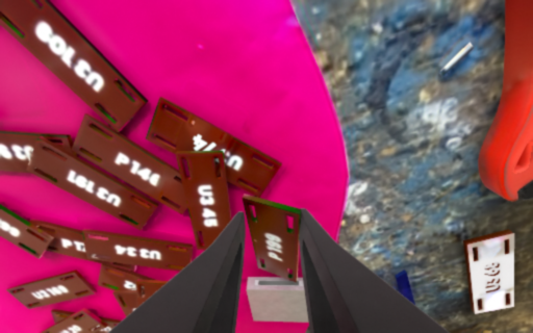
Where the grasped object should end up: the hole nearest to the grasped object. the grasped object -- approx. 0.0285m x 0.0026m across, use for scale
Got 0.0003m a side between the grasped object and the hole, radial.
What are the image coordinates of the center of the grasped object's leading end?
(277, 273)
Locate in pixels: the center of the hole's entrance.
(278, 282)
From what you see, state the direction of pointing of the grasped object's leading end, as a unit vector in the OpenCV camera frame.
[0.07, 0.73, 0.68]
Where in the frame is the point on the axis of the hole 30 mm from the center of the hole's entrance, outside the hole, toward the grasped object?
(277, 259)
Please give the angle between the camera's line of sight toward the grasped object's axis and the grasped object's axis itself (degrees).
21.6°
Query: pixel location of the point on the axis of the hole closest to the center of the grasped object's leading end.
(278, 276)
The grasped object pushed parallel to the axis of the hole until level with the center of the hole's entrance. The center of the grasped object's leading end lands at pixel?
(277, 280)
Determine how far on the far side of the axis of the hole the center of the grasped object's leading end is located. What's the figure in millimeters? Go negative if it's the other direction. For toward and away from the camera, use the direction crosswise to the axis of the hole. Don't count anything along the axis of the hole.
2.1
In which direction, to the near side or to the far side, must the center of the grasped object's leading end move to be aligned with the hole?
near side
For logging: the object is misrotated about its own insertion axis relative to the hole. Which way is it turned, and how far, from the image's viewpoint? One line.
clockwise 20.0 degrees
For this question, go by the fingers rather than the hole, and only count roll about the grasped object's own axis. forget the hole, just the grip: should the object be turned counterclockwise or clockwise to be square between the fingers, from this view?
counterclockwise
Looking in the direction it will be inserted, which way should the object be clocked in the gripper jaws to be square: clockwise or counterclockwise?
Counterclockwise
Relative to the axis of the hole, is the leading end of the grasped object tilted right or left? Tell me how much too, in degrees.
right, 0.8°
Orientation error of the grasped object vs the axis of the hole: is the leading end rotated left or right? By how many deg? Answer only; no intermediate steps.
right, 0.8°
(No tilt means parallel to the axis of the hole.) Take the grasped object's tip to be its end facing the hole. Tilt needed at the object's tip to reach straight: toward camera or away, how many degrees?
Toward, 7.0°
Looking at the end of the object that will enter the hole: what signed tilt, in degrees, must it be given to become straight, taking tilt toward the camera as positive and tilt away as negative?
7.0°
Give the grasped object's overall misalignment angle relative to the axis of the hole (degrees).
7.1°
